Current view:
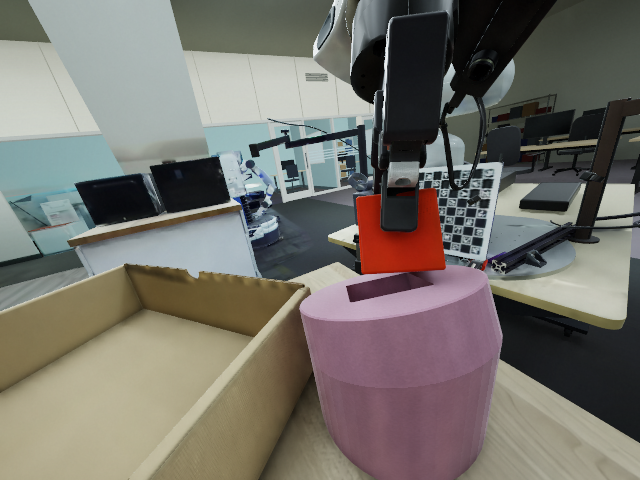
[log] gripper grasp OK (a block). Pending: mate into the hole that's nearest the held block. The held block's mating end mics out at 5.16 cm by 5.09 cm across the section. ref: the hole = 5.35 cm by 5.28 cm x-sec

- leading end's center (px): [397, 271]
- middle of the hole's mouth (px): [382, 285]
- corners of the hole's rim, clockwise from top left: [345, 285], [406, 272], [435, 284], [350, 302]
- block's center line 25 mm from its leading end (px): [393, 237]
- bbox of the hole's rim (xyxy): [345, 272, 435, 302]
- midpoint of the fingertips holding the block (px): [392, 238]
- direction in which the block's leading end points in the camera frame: [0.07, 0.99, -0.12]
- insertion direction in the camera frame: [0.23, 0.97, -0.03]
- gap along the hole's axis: 7.6 mm
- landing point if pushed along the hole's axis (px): [399, 281]
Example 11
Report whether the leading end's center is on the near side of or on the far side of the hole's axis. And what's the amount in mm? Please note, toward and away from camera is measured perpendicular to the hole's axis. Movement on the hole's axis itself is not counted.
Can't tell exactly from this view: somewhere between 6.0 mm to the near side and 8.0 mm to the far side. I'd look again from closer, or from another side.
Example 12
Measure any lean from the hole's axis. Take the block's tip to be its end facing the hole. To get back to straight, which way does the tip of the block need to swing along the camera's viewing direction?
Away from the camera
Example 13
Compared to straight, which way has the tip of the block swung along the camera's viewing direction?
Toward the camera
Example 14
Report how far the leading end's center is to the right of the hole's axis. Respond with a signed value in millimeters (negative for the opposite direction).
12.5
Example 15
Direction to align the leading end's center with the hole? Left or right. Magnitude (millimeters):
left, 12.5 mm
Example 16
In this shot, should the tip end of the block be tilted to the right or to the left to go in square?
It should be tilted to the right.
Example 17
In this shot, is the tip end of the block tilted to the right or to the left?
It's tilted to the left.
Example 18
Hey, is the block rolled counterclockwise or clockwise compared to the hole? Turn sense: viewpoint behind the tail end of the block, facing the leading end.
clockwise
